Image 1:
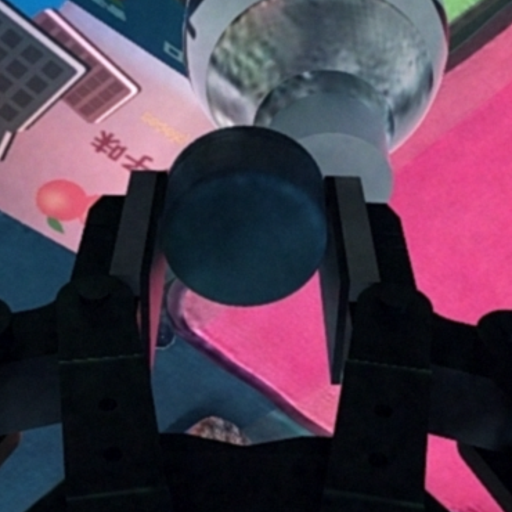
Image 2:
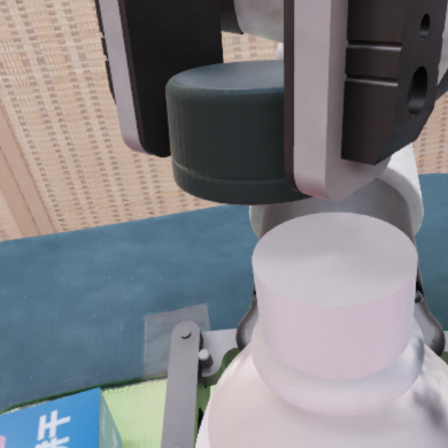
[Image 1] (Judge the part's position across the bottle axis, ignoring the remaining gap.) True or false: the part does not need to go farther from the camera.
False

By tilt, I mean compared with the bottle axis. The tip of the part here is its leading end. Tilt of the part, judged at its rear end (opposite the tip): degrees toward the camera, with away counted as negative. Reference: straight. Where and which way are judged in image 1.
4.9°

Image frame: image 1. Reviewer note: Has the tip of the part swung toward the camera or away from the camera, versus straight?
The tip has swung 4.9° away from the camera.

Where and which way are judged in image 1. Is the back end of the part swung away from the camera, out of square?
No

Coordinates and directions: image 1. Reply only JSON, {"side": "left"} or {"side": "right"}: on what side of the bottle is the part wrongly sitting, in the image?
{"side": "left"}
